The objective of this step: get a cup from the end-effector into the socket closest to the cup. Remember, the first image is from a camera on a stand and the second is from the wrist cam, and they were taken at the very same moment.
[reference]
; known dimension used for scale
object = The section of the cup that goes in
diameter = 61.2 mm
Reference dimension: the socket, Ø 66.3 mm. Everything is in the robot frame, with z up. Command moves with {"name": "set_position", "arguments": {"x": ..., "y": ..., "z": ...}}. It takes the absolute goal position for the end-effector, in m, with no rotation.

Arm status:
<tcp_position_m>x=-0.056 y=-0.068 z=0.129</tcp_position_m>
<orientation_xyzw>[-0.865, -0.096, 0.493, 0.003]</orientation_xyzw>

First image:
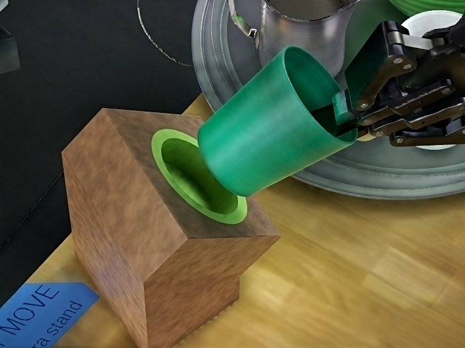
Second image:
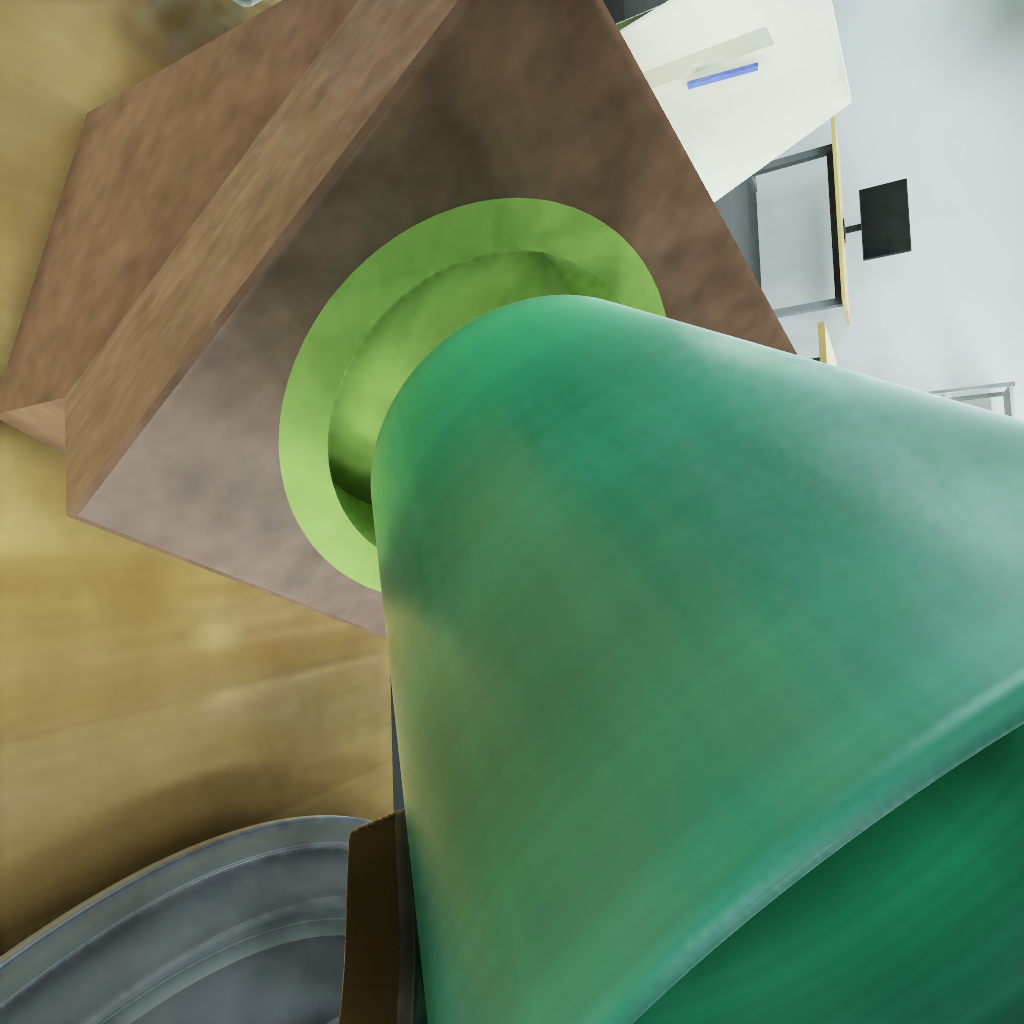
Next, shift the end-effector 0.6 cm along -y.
{"name": "set_position", "arguments": {"x": -0.056, "y": -0.074, "z": 0.129}}
